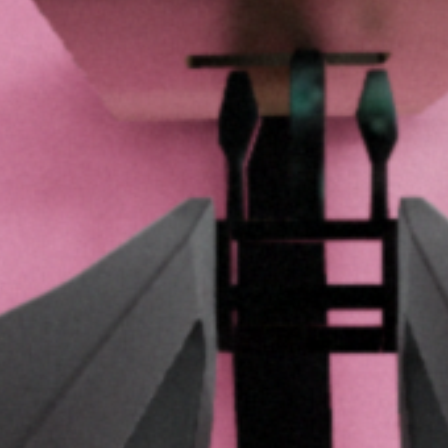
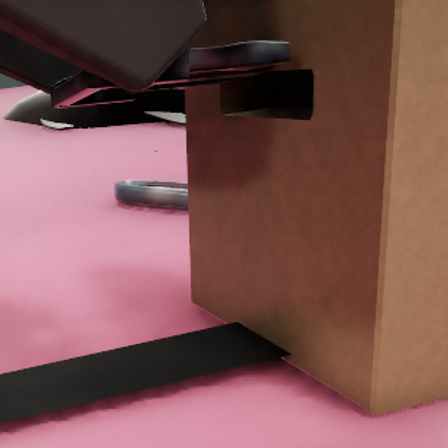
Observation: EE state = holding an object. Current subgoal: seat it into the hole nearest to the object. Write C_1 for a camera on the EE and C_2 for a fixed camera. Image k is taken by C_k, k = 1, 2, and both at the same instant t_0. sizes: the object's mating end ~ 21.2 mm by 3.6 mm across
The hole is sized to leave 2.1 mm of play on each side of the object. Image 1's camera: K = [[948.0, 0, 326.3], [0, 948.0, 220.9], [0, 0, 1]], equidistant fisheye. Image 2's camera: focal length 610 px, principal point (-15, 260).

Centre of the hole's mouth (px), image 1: (287, 59)
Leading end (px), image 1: (307, 51)
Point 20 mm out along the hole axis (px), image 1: (293, 219)
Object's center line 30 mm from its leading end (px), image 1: (307, 304)
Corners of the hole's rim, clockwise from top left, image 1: (184, 55), (393, 52), (382, 64), (186, 68)
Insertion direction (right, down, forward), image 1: [-0.04, -1.00, 0.04]
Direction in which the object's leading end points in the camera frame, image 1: [0.00, -1.00, 0.08]
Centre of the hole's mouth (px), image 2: (261, 94)
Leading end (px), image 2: (268, 62)
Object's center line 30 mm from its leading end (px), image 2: (100, 77)
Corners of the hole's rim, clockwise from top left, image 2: (219, 73), (314, 68), (312, 120), (220, 115)
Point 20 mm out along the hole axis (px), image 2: (156, 110)
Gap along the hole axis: 0 mm
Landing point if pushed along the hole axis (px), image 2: (269, 62)
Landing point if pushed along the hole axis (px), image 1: (307, 50)

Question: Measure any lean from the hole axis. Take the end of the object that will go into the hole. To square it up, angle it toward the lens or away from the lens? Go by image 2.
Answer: Away from the lens

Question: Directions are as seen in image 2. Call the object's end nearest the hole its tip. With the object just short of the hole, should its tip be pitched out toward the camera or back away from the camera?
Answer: Back away from the camera

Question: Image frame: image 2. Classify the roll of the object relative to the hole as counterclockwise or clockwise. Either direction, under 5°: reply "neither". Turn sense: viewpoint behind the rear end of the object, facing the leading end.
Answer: Counterclockwise

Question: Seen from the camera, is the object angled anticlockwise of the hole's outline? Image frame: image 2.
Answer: Yes

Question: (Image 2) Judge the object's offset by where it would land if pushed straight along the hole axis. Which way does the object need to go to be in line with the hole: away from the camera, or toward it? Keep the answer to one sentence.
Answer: It needs to go away from the camera.

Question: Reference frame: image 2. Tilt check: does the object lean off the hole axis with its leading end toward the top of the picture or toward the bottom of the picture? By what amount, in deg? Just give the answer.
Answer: Down, 3°

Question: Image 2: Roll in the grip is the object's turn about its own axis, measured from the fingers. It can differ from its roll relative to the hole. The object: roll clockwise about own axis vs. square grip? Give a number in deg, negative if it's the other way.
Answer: -2

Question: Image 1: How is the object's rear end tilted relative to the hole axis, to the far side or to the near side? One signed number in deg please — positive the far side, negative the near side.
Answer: -3

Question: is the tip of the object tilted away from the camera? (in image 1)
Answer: yes

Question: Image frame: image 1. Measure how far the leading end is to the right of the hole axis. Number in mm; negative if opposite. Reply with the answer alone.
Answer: +3
